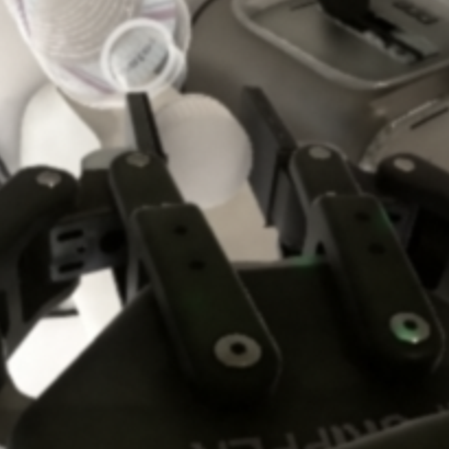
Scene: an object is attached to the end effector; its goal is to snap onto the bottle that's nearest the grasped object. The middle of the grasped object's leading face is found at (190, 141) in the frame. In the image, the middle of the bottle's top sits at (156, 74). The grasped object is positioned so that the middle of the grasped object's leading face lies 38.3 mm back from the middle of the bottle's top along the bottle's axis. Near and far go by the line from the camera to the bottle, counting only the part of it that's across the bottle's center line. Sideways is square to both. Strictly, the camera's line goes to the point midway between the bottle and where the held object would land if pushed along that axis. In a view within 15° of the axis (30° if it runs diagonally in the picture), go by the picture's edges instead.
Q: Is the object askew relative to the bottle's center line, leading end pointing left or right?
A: right
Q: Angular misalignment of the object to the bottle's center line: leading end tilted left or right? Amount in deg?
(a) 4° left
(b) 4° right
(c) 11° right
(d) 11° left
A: b
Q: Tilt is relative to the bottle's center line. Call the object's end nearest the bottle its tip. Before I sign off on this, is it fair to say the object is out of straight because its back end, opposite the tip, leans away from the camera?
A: No
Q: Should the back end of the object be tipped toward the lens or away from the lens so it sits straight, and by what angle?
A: Away from the lens, 17°
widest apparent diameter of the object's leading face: 97 px
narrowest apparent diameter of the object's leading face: 89 px
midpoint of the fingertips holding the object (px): (191, 122)
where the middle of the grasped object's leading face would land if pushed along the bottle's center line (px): (142, 89)
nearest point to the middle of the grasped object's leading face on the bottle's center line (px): (206, 122)
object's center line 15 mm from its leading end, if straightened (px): (213, 166)
